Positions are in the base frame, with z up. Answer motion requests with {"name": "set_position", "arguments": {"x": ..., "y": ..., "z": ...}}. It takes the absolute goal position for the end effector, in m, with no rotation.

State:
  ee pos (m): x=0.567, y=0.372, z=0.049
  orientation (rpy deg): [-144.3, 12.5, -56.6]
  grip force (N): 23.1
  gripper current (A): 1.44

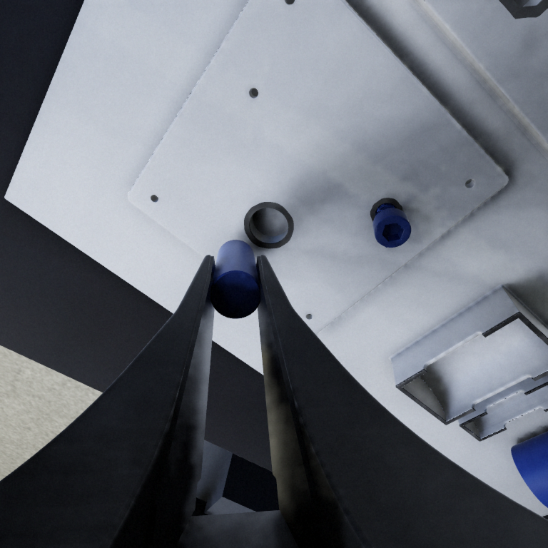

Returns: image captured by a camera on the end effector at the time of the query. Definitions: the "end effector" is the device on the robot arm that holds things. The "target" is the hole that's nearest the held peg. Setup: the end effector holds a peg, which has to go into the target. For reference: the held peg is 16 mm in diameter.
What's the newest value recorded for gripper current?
1.44 A
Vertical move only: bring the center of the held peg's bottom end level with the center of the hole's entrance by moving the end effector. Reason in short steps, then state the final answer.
Now at x=0.567, y=0.372, z=0.049
Move by x=0.000, y=0.000, z=-0.008
x: 0.567 + 0.000 = 0.567
y: 0.372 + 0.000 = 0.372
z: 0.049 - 0.008 = 0.041
Answer: {"name": "set_position", "arguments": {"x": 0.567, "y": 0.372, "z": 0.041}}
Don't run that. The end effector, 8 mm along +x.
{"name": "set_position", "arguments": {"x": 0.575, "y": 0.372, "z": 0.049}}
